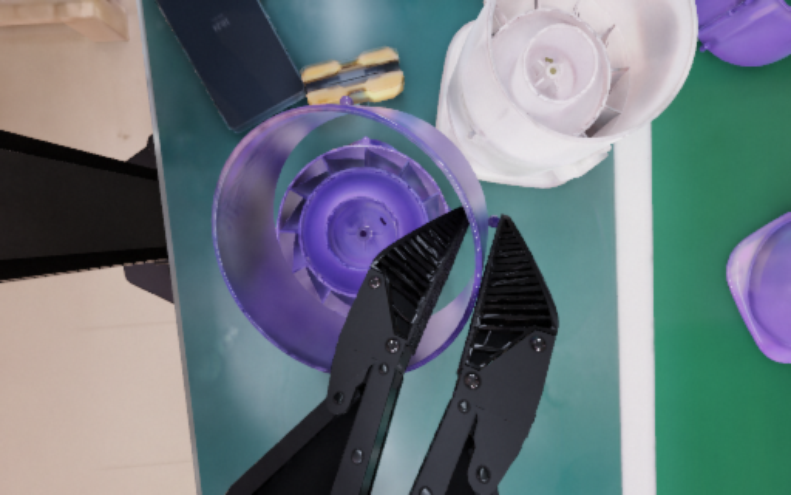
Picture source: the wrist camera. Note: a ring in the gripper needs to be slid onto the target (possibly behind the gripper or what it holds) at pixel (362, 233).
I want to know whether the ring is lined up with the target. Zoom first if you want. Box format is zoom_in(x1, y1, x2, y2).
zoom_in(140, 20, 580, 460)
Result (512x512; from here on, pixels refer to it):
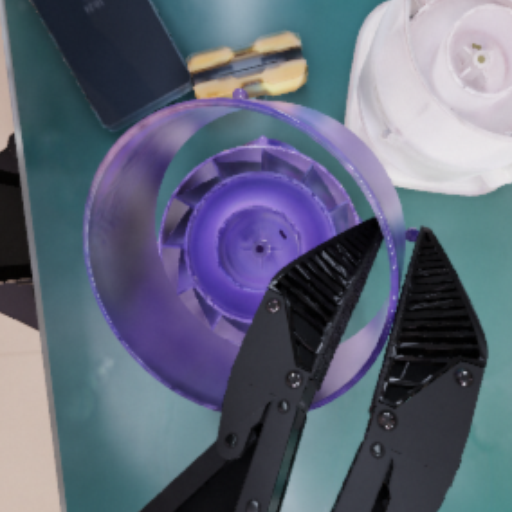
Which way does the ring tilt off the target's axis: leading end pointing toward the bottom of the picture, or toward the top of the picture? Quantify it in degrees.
up, 15°
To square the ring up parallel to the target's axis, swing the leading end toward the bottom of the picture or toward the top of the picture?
down
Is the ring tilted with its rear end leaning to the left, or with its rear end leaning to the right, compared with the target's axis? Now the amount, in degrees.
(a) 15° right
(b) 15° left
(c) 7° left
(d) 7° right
b
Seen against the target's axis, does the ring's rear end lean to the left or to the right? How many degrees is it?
left, 15°
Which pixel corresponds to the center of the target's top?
(258, 249)
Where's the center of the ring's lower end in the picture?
(268, 245)
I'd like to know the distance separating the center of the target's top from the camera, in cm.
19.8 cm
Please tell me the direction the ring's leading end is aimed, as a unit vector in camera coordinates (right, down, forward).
[0.23, -0.31, 0.92]
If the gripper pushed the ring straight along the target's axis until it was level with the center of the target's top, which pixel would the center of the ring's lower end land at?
(271, 244)
